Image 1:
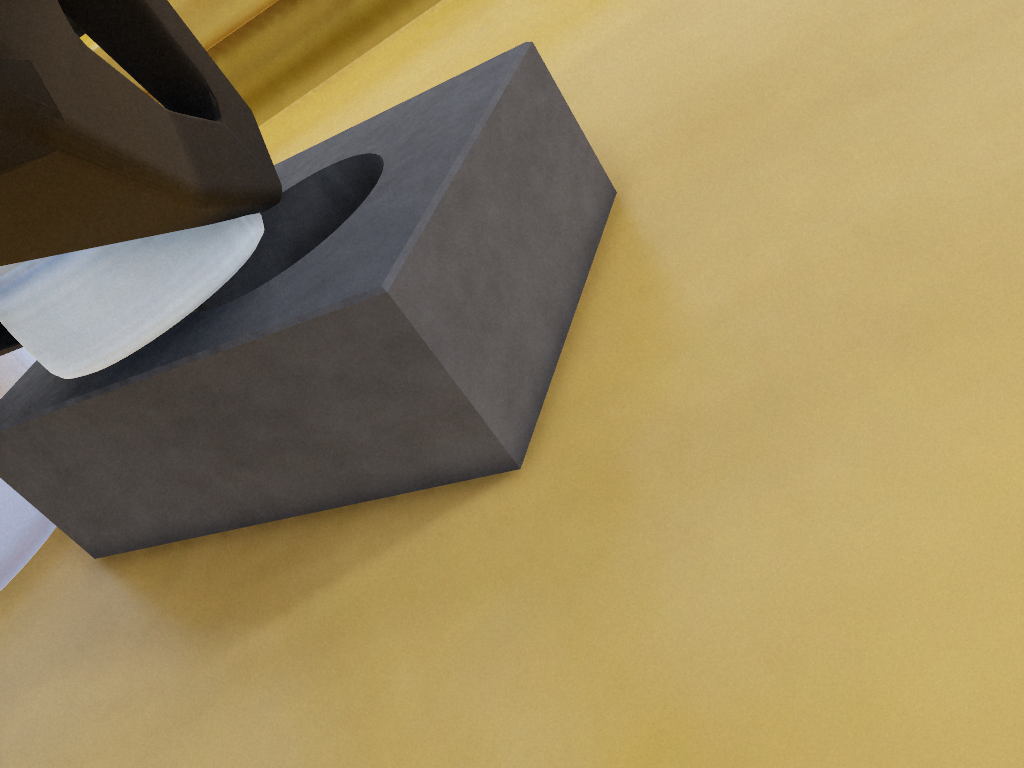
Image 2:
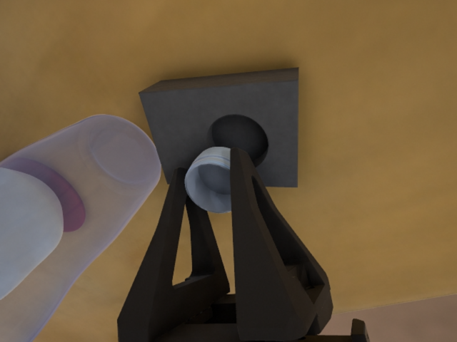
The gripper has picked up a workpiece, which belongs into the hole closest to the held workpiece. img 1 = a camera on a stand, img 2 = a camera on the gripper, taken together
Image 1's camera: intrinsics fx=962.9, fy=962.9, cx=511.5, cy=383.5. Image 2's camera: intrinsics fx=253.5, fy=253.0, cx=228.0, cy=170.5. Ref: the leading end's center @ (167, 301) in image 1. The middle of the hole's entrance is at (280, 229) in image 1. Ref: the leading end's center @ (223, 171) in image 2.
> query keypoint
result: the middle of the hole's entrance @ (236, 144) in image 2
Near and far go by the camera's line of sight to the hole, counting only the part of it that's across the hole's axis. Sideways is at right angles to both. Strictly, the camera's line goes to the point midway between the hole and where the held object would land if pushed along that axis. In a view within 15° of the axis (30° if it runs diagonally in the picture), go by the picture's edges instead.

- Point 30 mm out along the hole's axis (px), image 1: (128, 37)
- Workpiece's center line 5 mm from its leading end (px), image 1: (141, 271)
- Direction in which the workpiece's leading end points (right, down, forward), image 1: [0.51, 0.74, 0.44]
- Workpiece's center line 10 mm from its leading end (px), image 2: (218, 180)
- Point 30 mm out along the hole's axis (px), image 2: (222, 174)
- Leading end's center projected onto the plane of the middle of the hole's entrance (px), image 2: (224, 169)
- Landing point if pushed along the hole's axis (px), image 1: (181, 317)

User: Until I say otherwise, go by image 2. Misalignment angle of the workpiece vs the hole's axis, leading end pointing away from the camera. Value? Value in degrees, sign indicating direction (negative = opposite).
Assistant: 2

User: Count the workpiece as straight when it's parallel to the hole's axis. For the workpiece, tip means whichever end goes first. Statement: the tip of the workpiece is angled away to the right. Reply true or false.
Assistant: true

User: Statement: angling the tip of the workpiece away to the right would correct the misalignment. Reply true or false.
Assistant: false

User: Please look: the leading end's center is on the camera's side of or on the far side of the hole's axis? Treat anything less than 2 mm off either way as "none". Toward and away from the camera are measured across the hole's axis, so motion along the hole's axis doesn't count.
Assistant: Far side

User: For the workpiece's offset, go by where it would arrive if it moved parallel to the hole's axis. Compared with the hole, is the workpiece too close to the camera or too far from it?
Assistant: Too far

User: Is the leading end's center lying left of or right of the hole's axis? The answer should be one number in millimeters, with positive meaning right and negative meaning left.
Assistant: -0.5

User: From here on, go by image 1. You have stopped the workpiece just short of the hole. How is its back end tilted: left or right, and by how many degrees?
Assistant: Right, 2°
